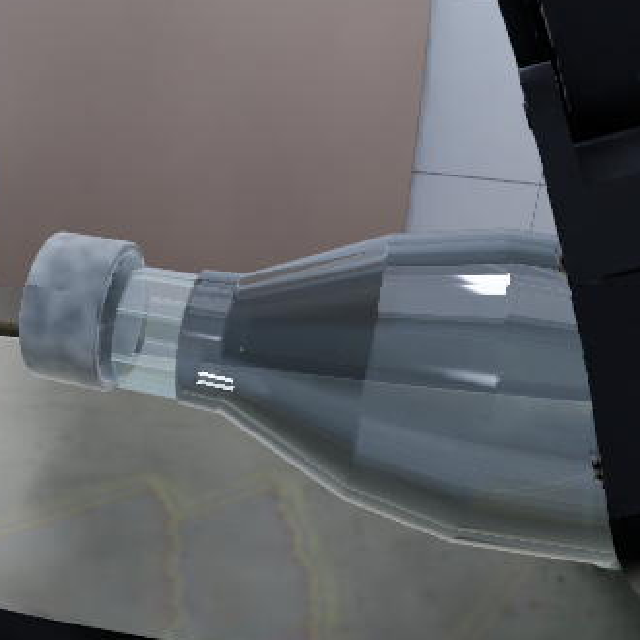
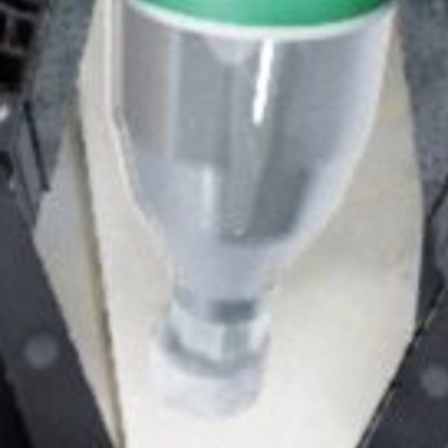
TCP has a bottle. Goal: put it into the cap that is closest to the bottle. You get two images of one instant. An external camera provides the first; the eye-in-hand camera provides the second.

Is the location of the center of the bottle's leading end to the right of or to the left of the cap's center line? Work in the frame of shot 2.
Right
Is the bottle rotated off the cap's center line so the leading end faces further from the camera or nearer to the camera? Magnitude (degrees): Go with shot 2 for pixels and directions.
0°
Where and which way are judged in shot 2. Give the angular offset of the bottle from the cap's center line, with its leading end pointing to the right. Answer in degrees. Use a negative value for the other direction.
0
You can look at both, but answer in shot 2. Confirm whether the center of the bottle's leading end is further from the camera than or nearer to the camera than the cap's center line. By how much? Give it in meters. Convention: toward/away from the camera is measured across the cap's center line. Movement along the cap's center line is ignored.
Further, 0.0002 m
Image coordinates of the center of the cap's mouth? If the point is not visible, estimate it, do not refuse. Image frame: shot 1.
(121, 317)
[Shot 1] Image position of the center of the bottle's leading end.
(132, 326)
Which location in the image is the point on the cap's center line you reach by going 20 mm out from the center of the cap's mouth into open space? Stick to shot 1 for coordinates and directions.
(223, 336)
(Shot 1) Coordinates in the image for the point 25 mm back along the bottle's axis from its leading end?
(262, 349)
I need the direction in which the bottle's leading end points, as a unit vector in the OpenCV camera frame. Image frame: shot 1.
[-0.93, -0.14, 0.33]
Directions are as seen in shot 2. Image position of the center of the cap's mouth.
(211, 331)
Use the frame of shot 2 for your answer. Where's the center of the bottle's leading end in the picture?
(219, 323)
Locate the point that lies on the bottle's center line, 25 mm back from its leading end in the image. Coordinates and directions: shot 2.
(226, 243)
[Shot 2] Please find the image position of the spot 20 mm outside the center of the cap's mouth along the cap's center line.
(217, 269)
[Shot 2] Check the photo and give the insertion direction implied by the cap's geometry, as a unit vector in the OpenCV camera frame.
[-0.07, 0.88, 0.47]
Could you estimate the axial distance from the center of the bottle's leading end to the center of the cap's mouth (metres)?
0.0028 m
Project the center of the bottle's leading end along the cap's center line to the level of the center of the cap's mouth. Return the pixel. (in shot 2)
(219, 331)
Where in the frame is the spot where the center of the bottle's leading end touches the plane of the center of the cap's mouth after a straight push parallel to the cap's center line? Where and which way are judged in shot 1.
(118, 323)
